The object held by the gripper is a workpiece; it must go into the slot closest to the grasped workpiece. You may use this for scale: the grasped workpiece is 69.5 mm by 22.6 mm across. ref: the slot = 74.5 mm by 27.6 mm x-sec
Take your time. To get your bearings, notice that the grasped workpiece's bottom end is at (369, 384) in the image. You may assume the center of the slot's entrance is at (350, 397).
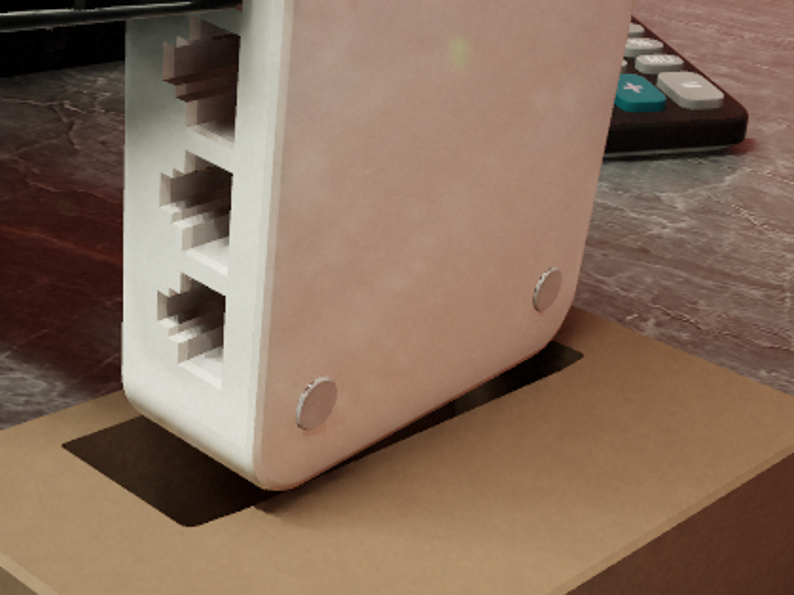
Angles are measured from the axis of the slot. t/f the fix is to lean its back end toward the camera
false
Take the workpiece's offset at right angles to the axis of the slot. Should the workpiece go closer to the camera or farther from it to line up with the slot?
Farther
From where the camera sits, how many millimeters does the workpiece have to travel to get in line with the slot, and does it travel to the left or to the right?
3 mm, to the left
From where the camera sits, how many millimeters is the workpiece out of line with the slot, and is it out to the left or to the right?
3 mm, to the right
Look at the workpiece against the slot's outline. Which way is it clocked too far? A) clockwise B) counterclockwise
B
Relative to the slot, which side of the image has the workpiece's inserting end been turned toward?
Left
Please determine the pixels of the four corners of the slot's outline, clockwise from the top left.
(56, 445), (462, 301), (591, 357), (192, 532)
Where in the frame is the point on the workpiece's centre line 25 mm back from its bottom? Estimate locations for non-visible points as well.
(388, 220)
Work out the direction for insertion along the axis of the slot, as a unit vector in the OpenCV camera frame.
[-0.10, 0.87, 0.48]
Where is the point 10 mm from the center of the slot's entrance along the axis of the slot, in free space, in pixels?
(351, 332)
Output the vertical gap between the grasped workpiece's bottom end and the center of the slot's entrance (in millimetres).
3
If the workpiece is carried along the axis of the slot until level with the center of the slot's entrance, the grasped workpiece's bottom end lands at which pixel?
(368, 400)
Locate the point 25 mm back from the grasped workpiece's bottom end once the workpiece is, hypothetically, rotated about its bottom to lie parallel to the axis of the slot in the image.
(372, 214)
